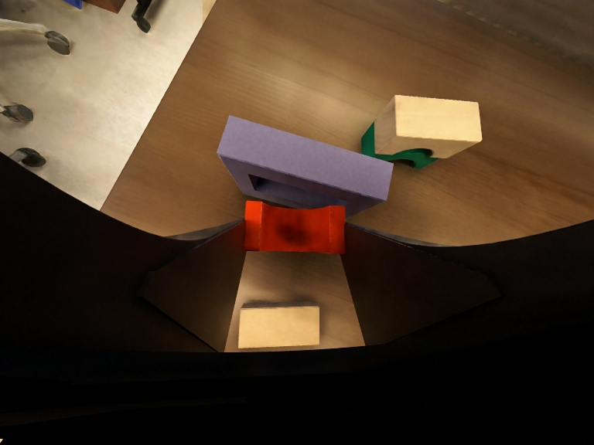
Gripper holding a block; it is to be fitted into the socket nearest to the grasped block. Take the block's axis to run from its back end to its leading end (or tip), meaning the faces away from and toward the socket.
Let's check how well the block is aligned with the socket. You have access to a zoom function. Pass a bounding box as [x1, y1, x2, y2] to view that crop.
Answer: [170, 100, 380, 310]
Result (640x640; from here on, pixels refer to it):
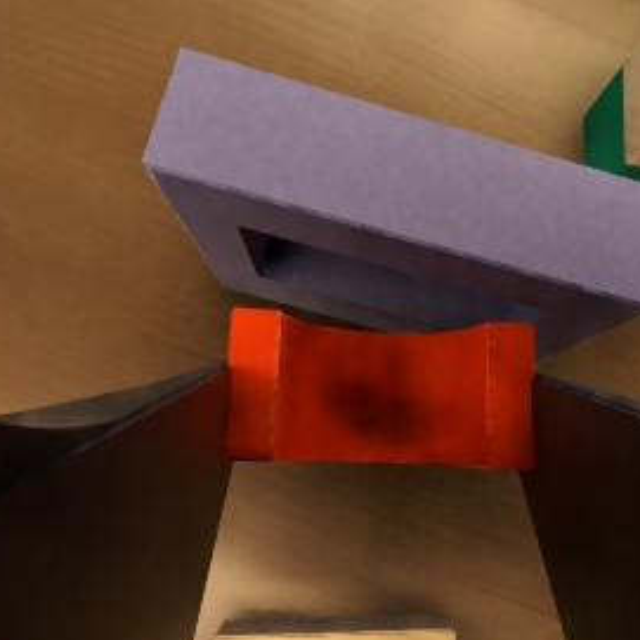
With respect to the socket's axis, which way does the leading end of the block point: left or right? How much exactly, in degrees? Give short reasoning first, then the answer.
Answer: Leading end at (380, 328)
20 mm back along its center line: (377, 419)
If it were straight, that would be at (357, 416)
The difference has a component of 19.6 px right
At about 4.66 px/mm, that's 19.6 / 4.66 = 4.2 mm
Its back end leans asin(4.2 / 20) = 12° that way, so its leading end points left
Answer: 12° left
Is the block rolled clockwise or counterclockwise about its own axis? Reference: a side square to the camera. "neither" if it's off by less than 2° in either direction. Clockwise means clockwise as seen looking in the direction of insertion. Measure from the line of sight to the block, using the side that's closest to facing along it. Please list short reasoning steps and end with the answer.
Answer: Across its leading end, its midline runs from (242, 320) to (513, 335)
Square to the camera, that would run from (244, 322) to (516, 333)
So it's rolled about 5° clockwise
Answer: clockwise
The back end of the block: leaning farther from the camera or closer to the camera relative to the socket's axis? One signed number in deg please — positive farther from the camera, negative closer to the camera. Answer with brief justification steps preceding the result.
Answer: If it were straight, the block would be seen about 77° from end-on
It's seen about 79° from end-on
Its back end leans 79 - 77 = 2° farther from the camera, so its leading end points closer to the camera
Answer: 2
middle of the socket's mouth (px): (388, 292)
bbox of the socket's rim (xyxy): [236, 225, 552, 343]
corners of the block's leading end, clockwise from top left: (231, 304), (535, 322), (495, 346), (250, 332)
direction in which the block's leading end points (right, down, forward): [0.04, -0.99, 0.12]
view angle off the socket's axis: 74°
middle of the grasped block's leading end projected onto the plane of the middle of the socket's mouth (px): (390, 290)
